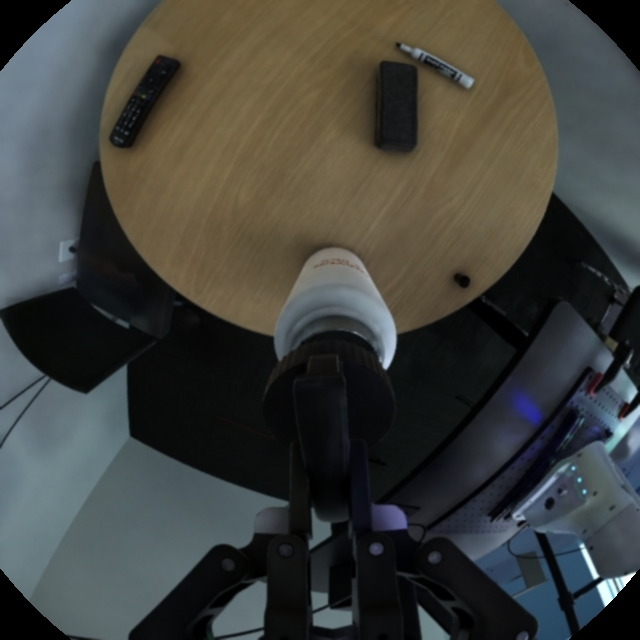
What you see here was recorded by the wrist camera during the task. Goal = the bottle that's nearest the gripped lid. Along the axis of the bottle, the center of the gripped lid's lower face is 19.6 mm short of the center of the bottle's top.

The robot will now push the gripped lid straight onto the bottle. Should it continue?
No. Move the gripped lid 3.9 mm right and 3.6 mm to the near side. Then slide it straight on.
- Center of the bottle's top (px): [335, 370]
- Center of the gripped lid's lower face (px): [329, 393]
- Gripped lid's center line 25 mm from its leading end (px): [329, 423]
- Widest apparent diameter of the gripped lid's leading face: 121 px
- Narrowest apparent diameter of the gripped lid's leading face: 97 px
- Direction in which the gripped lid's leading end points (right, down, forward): [0.03, -0.36, 0.93]
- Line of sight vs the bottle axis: 32 degrees
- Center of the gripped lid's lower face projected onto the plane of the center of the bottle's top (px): [329, 374]
